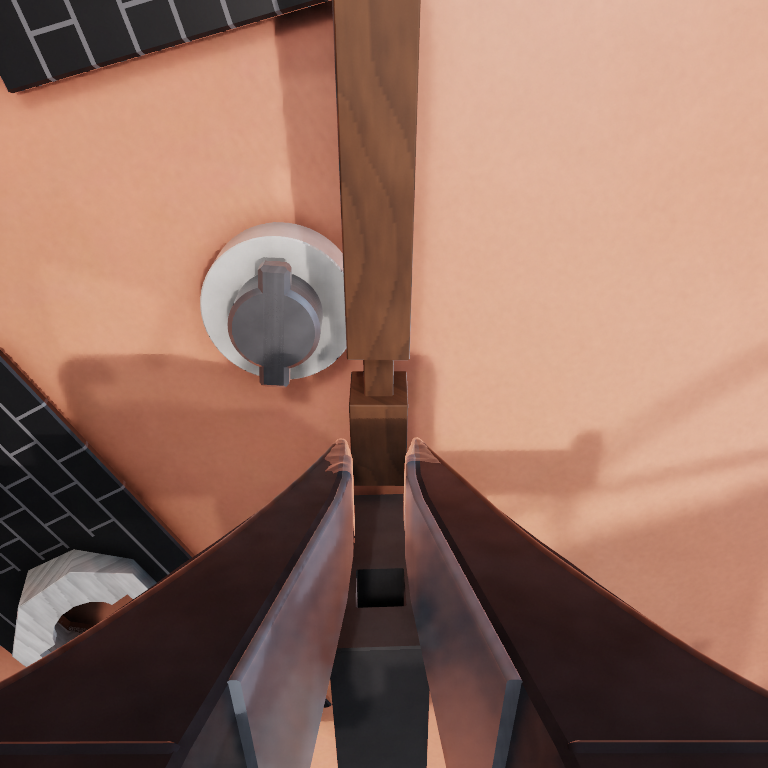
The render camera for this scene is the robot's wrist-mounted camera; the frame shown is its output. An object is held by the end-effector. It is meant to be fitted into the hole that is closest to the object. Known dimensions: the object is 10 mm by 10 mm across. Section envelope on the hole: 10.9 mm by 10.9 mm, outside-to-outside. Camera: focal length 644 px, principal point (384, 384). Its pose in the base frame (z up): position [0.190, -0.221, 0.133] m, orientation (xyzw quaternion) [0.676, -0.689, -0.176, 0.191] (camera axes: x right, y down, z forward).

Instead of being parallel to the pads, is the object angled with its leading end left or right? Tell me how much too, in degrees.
0°
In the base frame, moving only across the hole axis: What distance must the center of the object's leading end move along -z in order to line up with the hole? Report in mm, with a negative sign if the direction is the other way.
2
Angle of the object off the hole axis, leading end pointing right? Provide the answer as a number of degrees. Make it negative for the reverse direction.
-1
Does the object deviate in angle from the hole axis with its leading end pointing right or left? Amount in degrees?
1° left
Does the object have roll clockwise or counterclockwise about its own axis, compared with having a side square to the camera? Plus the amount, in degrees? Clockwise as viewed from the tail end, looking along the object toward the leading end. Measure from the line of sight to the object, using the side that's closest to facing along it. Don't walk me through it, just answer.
1° clockwise
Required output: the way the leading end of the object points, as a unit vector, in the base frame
[-0.99, 0.01, -0.13]
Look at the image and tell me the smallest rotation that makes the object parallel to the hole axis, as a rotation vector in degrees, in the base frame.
[0, 7, 1]
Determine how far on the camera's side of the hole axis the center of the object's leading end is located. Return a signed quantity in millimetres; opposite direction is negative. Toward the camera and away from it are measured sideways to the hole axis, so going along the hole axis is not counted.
2
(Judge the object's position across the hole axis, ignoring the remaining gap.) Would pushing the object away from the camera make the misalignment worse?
No
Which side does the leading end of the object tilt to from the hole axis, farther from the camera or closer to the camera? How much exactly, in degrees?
7° farther
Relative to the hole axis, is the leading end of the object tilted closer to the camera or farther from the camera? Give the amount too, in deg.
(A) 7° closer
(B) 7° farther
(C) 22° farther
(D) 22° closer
B
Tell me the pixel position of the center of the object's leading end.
(379, 467)
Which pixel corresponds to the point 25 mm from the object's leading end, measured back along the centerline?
(378, 361)
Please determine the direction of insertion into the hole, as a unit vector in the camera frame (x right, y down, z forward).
[0.01, 0.87, 0.50]
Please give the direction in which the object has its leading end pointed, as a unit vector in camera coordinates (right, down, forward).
[0.00, 0.79, 0.61]
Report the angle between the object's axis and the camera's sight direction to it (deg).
45
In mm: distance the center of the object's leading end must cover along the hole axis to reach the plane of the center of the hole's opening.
34 mm
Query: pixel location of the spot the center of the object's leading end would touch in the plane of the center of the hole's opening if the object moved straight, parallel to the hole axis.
(381, 593)
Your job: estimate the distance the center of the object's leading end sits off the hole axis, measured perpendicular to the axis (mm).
2
